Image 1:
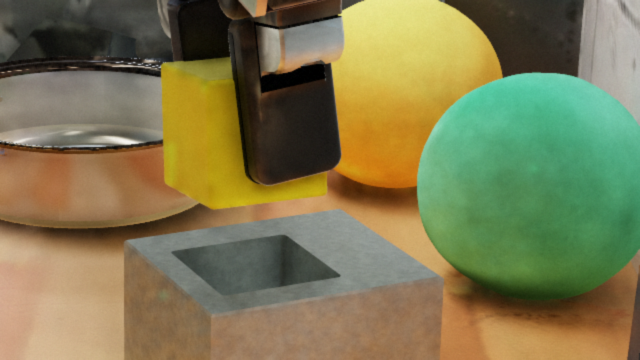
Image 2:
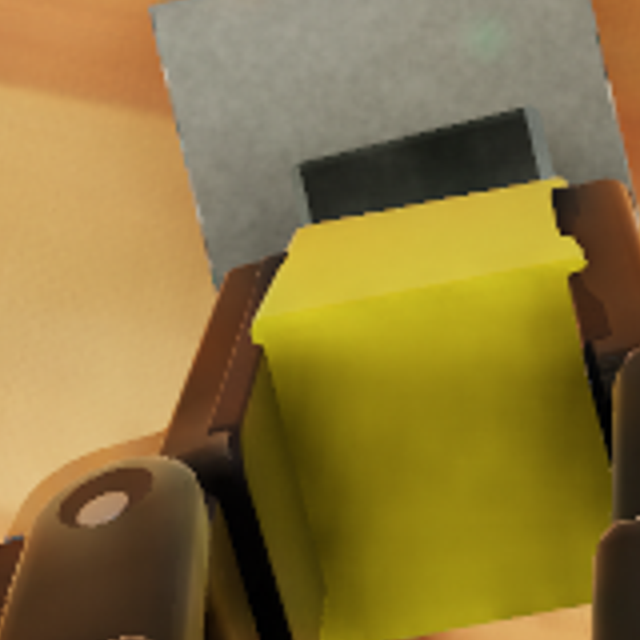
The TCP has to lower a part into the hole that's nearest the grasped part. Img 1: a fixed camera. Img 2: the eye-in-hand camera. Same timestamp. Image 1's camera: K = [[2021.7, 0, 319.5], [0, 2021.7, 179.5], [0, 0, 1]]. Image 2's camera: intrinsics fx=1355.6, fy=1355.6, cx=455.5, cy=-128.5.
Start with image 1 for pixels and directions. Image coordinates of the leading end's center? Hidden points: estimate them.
(244, 190)

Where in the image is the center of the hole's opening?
(254, 263)

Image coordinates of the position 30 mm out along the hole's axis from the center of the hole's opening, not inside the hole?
(257, 142)

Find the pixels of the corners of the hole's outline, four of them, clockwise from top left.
(169, 251), (284, 234), (342, 276), (222, 296)

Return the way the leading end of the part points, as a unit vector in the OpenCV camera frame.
[0.01, 0.97, 0.22]

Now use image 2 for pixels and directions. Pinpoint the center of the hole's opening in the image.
(442, 258)

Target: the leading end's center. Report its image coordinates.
(456, 334)

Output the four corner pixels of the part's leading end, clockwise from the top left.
(293, 226), (565, 173), (619, 443), (348, 495)

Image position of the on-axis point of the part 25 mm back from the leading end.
(451, 439)

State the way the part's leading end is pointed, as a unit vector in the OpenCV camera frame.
[0.02, -0.02, 1.00]

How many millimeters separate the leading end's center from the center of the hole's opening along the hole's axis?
18.4 mm

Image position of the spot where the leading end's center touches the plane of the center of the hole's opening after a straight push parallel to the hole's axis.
(442, 281)

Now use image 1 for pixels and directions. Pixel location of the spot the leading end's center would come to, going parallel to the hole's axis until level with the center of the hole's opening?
(243, 264)

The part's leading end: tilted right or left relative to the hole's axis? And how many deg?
Right, 2°

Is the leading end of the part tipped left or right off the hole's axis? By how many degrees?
Right, 2°

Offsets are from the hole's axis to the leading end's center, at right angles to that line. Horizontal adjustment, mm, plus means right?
2.6 mm

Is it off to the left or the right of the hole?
left

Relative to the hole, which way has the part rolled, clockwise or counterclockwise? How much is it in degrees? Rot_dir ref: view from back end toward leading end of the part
Clockwise, 2°

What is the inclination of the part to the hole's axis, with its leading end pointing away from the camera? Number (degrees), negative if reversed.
-6

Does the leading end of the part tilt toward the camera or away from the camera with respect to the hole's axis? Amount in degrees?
Toward, 6°

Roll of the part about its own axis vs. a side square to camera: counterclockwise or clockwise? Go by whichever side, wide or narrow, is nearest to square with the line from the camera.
Counterclockwise

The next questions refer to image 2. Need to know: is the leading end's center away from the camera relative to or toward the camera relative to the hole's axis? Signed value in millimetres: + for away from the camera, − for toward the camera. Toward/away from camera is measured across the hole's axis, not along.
2.6

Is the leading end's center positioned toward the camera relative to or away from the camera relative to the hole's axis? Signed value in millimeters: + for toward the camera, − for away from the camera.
-2.6

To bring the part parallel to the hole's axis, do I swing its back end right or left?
Right
